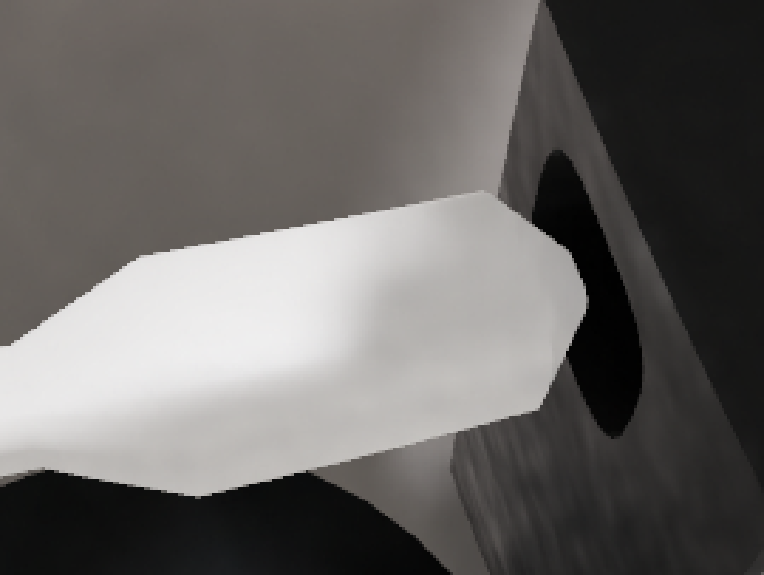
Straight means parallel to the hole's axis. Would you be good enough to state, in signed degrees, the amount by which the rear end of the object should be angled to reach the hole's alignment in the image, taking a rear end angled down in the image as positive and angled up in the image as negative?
-2°
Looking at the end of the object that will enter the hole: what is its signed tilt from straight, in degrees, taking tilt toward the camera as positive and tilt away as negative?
-2°
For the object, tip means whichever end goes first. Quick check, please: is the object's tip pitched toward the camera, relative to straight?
No
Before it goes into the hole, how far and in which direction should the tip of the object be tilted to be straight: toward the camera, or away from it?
2° toward the camera
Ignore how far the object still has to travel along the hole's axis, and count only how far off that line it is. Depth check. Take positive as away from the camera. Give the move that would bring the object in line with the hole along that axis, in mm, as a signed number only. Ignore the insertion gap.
+5.6
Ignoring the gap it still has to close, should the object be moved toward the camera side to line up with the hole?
No
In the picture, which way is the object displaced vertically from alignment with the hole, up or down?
Up
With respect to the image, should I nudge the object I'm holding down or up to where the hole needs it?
down
